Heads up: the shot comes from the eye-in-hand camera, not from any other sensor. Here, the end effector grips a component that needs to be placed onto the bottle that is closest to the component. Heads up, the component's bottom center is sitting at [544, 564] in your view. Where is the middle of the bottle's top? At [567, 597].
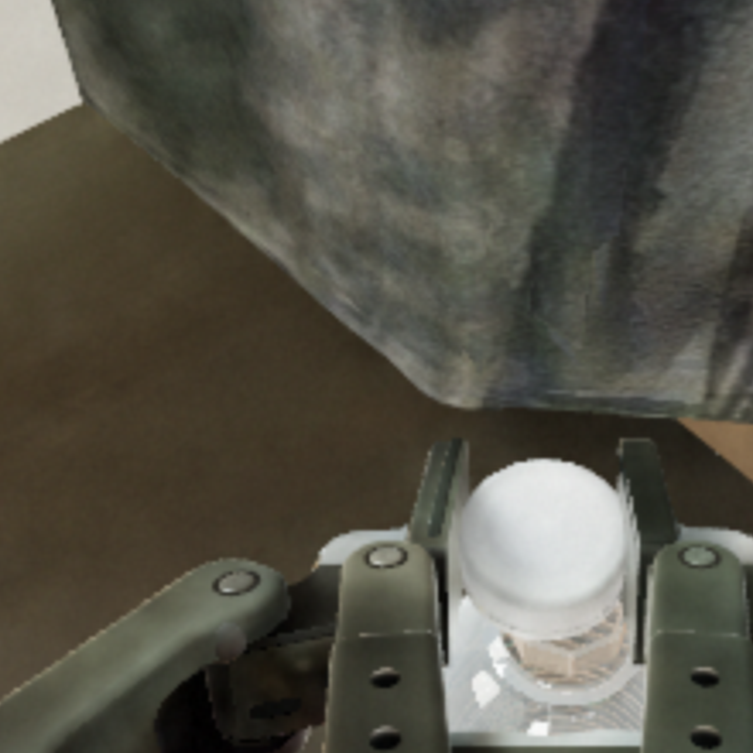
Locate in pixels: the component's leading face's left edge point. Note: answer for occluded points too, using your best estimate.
[460, 562]

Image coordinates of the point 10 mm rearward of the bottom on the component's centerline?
[544, 535]

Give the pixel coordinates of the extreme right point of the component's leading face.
[627, 566]

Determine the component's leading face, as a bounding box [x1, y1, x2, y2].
[460, 494, 627, 641]

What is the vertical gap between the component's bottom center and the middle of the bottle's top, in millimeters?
8 mm

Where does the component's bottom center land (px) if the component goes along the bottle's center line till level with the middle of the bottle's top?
[544, 585]

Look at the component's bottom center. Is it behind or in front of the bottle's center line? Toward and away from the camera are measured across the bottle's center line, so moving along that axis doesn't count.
behind

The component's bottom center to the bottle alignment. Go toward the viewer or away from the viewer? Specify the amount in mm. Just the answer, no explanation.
toward, 2 mm

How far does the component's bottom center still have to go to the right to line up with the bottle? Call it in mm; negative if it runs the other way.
4

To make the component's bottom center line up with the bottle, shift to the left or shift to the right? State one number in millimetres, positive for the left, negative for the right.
-4

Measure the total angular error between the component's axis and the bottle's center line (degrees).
1 degree
